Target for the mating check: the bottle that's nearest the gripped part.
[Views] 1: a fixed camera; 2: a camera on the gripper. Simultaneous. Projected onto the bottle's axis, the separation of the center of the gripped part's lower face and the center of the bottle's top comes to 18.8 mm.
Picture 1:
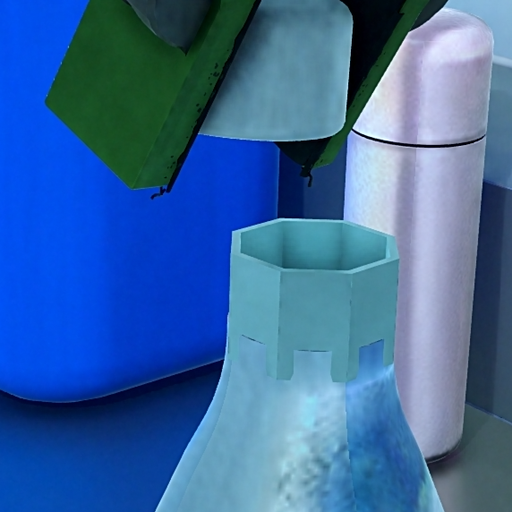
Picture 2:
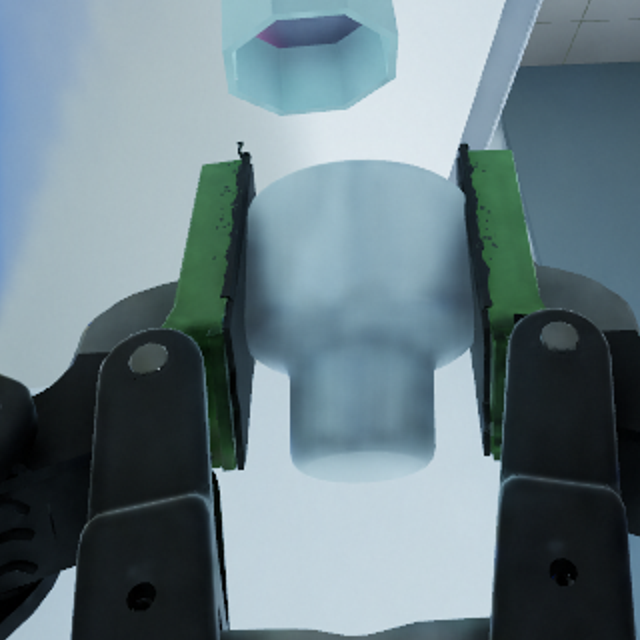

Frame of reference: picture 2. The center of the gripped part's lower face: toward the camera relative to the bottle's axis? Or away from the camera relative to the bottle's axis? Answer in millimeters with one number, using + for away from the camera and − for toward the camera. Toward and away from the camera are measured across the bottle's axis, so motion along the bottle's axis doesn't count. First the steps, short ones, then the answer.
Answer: Picture 2: leading end at (359, 210), bottle at (312, 65)
Picture 1: leading end at (237, 121), bottle at (314, 244)
Let g be the gap along the axis, d the offset away from picture 2's camera, and s the offset to the right in picture 2
s ≈ 4.7 mm
In picture 2 it looks 23.1 mm out along the axis: 0.81 g + 0.59 d - 0.01 s = 23.1
In picture 1 it looks -13.5 mm across the axis (right is positive): -0.77 d - 0.64 s = -13.5
Solving: g = 18.7 mm, d = 13.6 mm
=> 13.6
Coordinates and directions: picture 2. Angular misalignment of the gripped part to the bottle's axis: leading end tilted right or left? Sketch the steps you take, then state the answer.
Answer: Leading end at (359, 210)
30 mm back along its center line: (362, 418)
If it were straight, that would be at (385, 414)
The difference has a component of 23.1 px left
At about 7.46 px/mm, that's 23.1 / 7.46 = 3.1 mm
Its tail end leans asin(3.1 / 30) = 6° that way, so its leading end points right
=> right
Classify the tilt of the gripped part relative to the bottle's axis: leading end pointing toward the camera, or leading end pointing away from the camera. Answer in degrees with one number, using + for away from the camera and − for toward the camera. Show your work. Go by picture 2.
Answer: Leading end at (359, 210)
30 mm back along its center line: (362, 418)
If it were straight, that would be at (385, 414)
The difference has a component of 1.2 px away from the camera
At about 2.34 px/mm, that's 1.2 / 2.34 = 0.5 mm
Its tail end leans asin(0.5 / 30) = 1° that way, so its leading end points toward the camera
=> -1
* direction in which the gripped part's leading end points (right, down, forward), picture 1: [-0.10, 0.96, 0.26]
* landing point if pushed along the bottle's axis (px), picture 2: (346, 109)
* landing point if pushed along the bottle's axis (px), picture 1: (234, 230)
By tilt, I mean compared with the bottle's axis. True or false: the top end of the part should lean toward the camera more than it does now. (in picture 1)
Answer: True
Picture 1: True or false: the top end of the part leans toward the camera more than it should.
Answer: False
